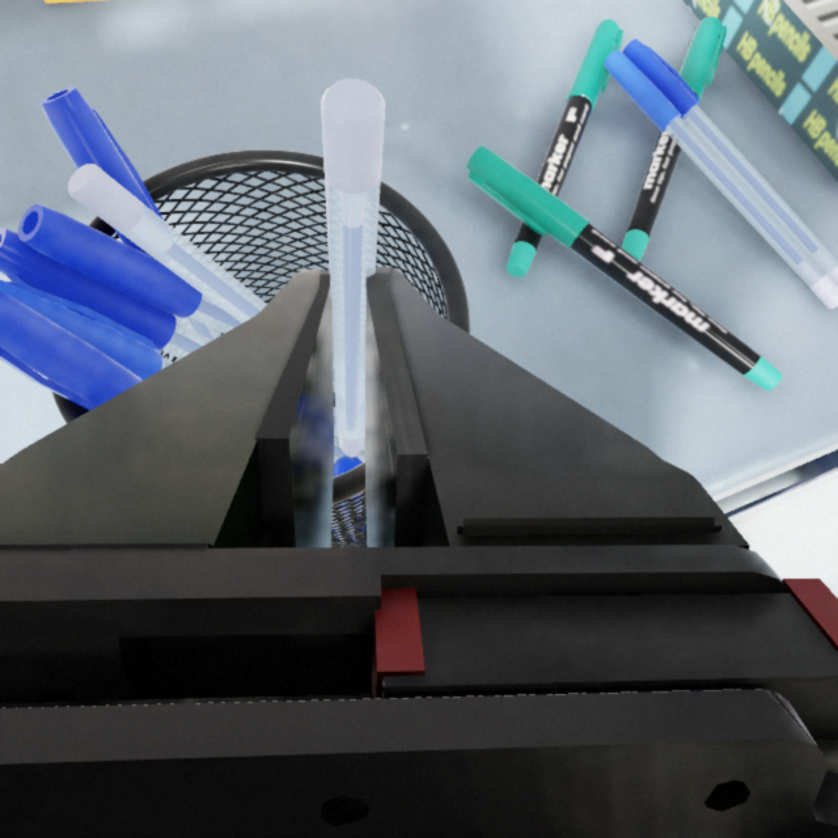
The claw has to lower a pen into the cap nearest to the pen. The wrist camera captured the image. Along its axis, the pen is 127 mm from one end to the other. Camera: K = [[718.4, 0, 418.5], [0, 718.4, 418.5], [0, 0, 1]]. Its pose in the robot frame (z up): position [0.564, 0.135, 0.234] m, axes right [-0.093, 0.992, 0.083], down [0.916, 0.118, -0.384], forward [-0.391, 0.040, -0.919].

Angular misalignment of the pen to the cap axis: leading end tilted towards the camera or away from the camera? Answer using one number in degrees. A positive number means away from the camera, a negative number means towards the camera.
0
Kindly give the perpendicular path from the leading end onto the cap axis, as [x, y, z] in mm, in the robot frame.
[3.0, -0.5, 0.0]
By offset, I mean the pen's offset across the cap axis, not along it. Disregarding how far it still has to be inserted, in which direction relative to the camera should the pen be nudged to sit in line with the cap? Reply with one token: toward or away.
toward
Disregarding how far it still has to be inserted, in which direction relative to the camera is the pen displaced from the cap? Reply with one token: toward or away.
away
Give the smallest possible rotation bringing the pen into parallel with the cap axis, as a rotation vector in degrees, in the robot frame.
[0, 0, 0]
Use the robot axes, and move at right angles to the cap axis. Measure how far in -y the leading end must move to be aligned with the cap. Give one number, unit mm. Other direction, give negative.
0
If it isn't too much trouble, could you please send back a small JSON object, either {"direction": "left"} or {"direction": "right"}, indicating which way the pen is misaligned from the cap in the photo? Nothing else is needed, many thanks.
{"direction": "right"}
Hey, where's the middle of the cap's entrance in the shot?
[348, 471]
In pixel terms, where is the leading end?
[351, 459]
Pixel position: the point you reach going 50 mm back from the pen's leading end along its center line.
[352, 382]
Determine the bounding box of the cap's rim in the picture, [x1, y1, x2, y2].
[335, 458, 362, 483]
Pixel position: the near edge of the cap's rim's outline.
[348, 484]
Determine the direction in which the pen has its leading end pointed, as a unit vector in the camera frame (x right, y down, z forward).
[-0.09, 0.38, 0.92]
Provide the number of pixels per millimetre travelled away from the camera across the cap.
3.4
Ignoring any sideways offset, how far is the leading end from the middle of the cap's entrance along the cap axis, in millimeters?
2 mm
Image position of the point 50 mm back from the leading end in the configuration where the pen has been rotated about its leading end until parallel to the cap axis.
[350, 381]
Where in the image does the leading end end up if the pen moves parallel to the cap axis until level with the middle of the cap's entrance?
[351, 461]
